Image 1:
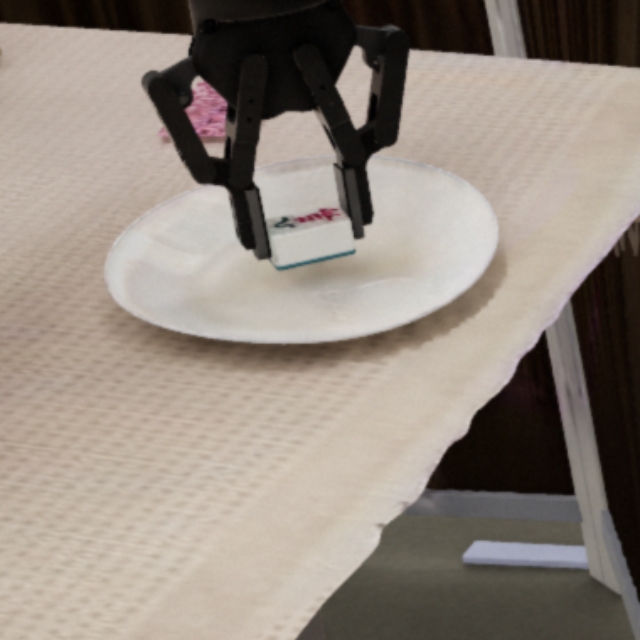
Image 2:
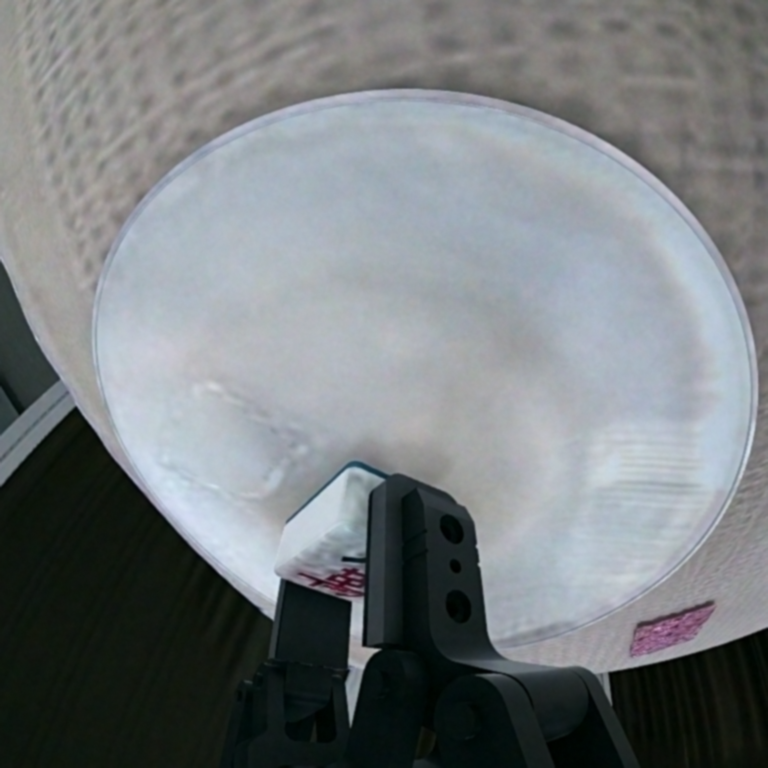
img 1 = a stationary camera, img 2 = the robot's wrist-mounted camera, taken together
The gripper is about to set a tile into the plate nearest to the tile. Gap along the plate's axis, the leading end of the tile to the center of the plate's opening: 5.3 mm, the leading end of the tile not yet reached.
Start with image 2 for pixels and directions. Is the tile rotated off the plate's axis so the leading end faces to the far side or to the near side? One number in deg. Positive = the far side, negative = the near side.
-2
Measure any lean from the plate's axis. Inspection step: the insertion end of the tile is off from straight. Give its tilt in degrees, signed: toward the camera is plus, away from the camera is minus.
2°
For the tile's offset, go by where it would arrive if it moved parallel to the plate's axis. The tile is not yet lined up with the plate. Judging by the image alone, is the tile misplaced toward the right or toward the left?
Toward the left
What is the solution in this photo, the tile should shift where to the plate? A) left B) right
B
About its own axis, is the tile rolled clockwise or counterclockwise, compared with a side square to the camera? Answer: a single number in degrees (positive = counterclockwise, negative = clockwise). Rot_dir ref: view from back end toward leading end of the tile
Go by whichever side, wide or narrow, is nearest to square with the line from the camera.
-29
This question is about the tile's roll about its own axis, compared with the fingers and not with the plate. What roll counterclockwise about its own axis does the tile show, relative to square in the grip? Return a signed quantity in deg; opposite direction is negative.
0
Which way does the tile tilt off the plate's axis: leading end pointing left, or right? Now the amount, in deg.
Left, 7°
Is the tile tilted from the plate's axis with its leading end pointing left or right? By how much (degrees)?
Left, 7°
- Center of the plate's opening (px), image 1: [307, 263]
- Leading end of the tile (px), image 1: [310, 254]
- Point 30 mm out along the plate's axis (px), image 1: [301, 210]
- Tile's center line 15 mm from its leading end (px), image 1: [305, 226]
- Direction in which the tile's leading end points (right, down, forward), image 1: [0.14, 0.93, 0.33]
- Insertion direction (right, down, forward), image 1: [0.08, 0.89, 0.44]
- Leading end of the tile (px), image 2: [364, 515]
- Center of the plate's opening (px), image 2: [373, 499]
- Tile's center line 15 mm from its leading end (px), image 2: [359, 562]
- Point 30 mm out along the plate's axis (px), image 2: [348, 592]
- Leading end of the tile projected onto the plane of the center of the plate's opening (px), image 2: [368, 501]
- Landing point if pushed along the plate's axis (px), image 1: [311, 263]
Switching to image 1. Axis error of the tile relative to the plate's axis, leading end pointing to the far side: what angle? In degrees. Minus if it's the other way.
-7
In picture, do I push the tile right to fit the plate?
No
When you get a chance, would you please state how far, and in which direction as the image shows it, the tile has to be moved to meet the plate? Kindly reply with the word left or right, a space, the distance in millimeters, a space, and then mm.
left 1.9 mm
